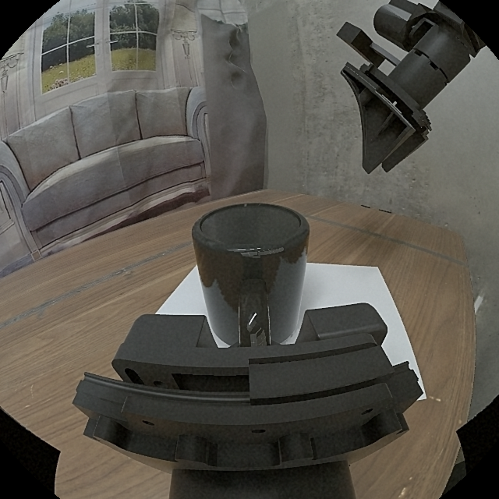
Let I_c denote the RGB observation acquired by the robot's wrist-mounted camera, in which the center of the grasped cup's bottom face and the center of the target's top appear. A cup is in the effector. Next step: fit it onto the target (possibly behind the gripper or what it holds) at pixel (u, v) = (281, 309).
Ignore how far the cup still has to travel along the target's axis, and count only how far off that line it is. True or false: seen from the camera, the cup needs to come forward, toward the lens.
False
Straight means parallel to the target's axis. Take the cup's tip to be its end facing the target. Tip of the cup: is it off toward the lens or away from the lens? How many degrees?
Away from the lens, 4°
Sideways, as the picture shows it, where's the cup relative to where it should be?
Too far left
